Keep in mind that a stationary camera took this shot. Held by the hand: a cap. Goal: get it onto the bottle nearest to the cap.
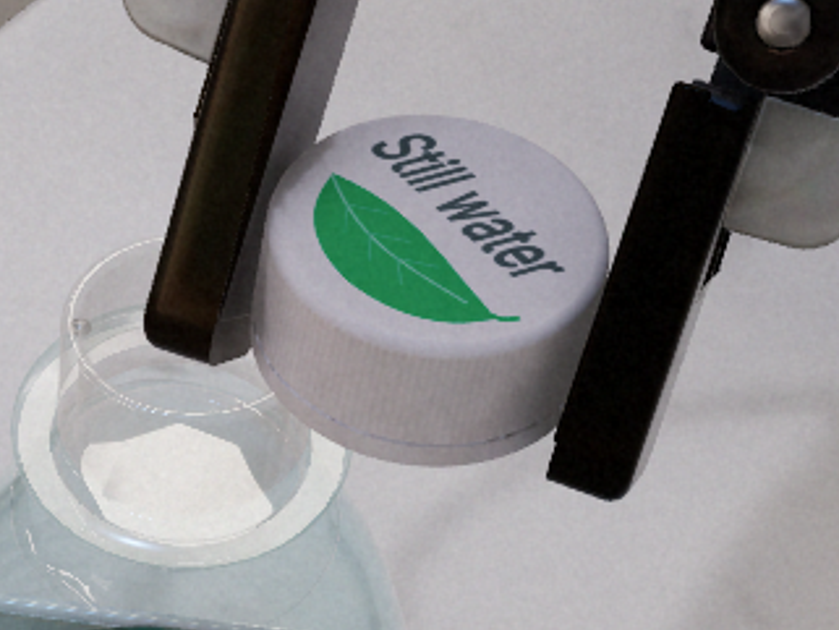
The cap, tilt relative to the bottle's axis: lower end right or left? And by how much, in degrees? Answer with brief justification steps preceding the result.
Lower end at (420, 339)
10 mm back along its center line: (432, 266)
If it were straight, that would be at (432, 267)
The difference has a component of 0.5 px left
At about 10.77 px/mm, that's 0.5 / 10.77 = 0.0 mm
Its top leans asin(0.0 / 10) = 0° that way
Answer: 0°

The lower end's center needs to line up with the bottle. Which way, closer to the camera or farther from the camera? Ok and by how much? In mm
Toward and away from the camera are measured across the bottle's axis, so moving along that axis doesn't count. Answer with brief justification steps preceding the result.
Lower end at (420, 339), bottle at (190, 323)
Gap along the axis ≈ 2.7 mm
Pushed straight on, it lands at (416, 357)
Its miss has a component of 6.3 px closer to the camera
Scale that way ≈ 7.57 px/mm
Offset = 6.3 / 7.57 = 0.8 mm
Answer: 0.8 mm farther
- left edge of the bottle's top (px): (60, 307)
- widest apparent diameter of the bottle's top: 262 px
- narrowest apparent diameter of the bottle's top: 191 px
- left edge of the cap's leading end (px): (250, 318)
